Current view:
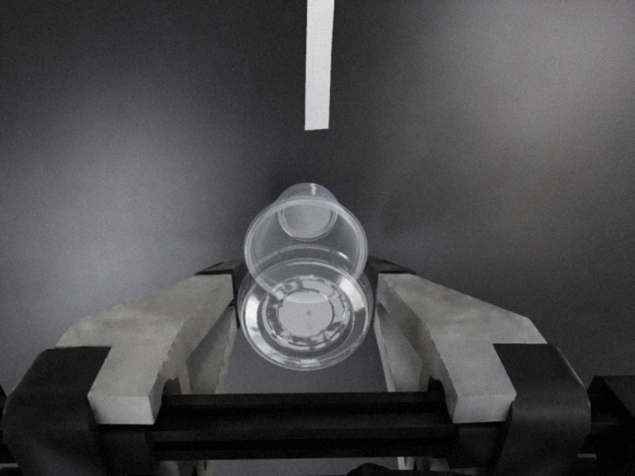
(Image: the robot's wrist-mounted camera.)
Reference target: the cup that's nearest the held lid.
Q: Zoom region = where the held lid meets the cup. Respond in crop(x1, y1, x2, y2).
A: crop(140, 90, 450, 400)
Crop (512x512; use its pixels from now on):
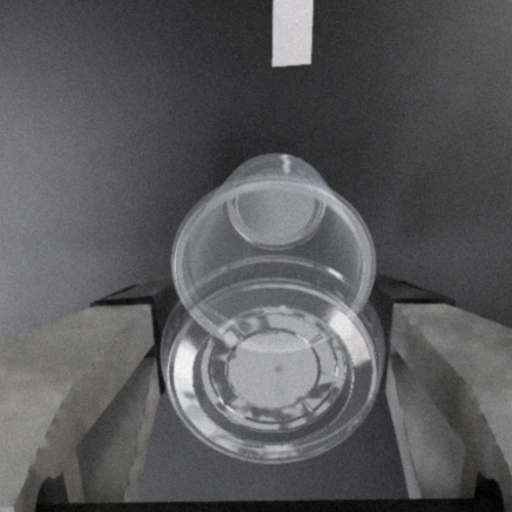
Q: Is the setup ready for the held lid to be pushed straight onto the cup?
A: No. Swing the held lid's back end 6° to the far side, pivoting on its leading end. Shift the held lid 15.2 mm to the near side. Then push it straight on.
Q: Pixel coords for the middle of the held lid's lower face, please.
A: (273, 358)
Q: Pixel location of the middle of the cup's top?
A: (273, 272)
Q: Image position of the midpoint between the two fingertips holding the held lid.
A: (272, 285)
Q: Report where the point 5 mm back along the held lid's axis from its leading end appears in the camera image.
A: (273, 371)
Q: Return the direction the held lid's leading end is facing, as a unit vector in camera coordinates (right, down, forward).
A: [-0.02, -0.37, 0.93]
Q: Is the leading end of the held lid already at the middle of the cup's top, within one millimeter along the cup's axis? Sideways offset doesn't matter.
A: no
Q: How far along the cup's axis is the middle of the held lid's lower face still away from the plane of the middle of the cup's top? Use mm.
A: 9.8 mm
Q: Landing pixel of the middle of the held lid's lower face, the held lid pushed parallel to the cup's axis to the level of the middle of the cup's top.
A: (274, 331)
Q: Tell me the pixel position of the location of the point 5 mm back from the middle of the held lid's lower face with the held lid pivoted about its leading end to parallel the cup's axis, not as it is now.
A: (273, 373)
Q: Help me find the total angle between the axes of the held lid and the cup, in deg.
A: 6
